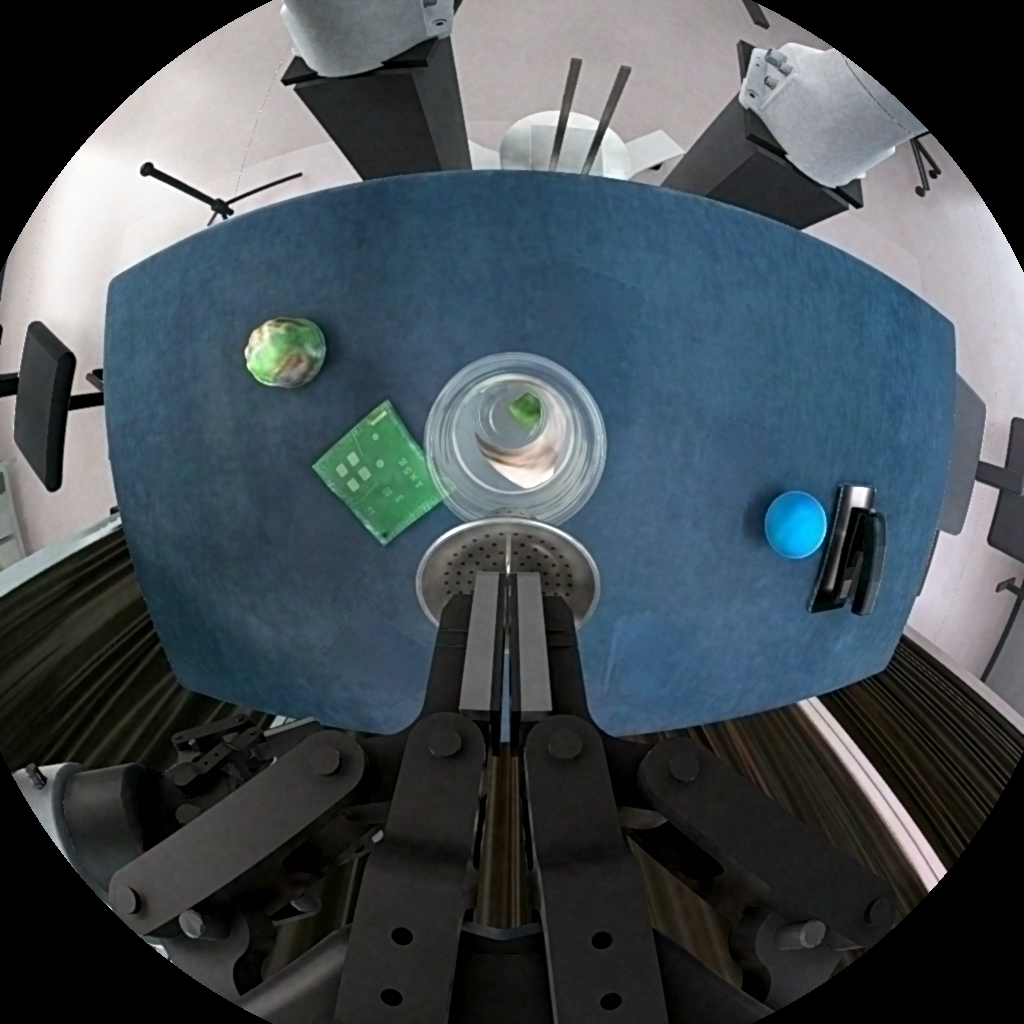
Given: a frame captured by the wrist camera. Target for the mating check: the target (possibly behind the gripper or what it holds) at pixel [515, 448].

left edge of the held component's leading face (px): (475, 534)
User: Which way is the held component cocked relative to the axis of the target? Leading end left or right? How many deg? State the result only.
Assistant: right, 1°
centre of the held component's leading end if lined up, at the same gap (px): (515, 450)
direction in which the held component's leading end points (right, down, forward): [0.01, -0.52, 0.85]
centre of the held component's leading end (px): (509, 534)
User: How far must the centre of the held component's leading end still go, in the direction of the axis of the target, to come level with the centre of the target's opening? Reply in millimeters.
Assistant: Can't tell exactly from nearly end-on: probably 1 to 13 mm. A look from the side would settle it.
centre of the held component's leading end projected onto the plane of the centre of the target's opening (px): (509, 531)
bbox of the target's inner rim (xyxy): [433, 365, 597, 527]
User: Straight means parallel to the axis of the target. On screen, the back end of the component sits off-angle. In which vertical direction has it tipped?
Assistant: Down
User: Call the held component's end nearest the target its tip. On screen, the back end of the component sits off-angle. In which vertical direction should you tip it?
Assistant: Up
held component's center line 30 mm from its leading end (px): (507, 604)
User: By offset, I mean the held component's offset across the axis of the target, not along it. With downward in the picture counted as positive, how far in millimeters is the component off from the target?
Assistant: +26 mm
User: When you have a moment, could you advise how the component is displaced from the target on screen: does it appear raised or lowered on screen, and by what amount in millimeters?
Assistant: Lowered, 26 mm
